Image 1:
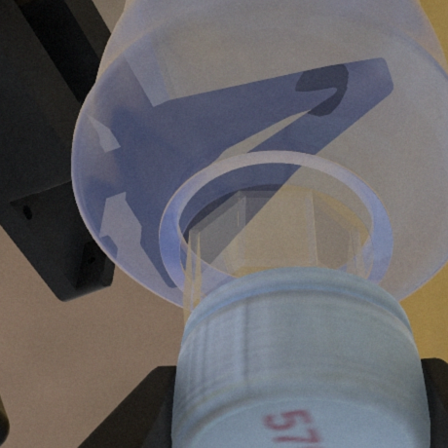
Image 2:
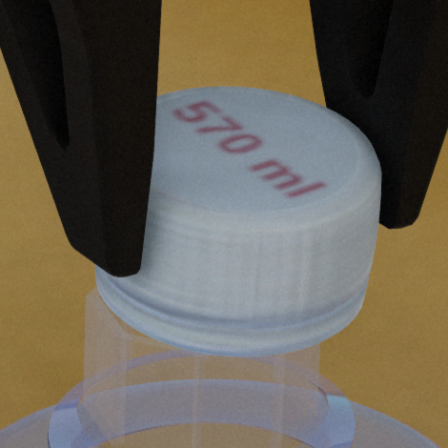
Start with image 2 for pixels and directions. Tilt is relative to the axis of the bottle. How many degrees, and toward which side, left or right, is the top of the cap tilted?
2 degrees, right
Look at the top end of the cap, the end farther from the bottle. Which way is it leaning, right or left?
Right
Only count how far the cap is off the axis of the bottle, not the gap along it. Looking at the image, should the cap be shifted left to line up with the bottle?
Yes
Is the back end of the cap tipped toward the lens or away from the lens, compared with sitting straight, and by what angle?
Toward the lens, 5°
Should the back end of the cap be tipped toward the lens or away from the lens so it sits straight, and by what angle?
Away from the lens, 5°
